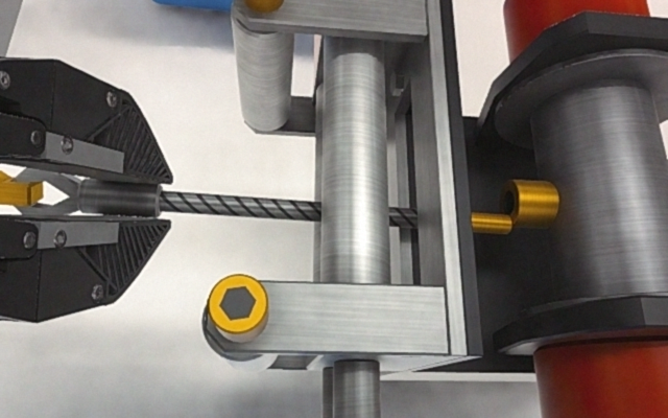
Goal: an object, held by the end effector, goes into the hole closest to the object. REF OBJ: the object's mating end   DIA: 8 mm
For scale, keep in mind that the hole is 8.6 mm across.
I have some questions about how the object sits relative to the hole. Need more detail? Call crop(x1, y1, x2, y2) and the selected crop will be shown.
crop(450, 160, 560, 270)
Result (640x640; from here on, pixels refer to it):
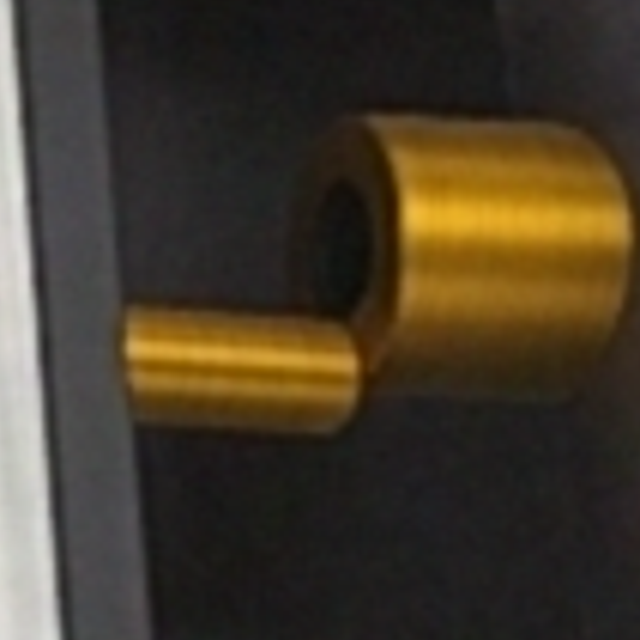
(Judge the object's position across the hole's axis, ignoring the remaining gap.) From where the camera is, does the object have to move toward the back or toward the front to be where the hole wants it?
back
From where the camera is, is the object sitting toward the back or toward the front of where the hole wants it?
front
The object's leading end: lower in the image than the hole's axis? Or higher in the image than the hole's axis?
lower
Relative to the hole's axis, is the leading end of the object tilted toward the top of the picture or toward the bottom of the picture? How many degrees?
down, 1°
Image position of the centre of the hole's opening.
(341, 253)
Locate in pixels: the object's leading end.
(338, 378)
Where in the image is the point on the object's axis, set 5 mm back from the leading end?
(274, 373)
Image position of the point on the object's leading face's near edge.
(366, 380)
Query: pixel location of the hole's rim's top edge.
(344, 188)
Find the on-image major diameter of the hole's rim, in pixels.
129 px
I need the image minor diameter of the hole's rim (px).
54 px
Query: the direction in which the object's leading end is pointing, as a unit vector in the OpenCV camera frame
[0.98, 0.07, 0.17]
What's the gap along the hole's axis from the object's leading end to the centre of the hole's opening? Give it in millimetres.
1 mm
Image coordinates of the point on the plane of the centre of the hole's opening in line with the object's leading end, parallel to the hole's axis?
(345, 378)
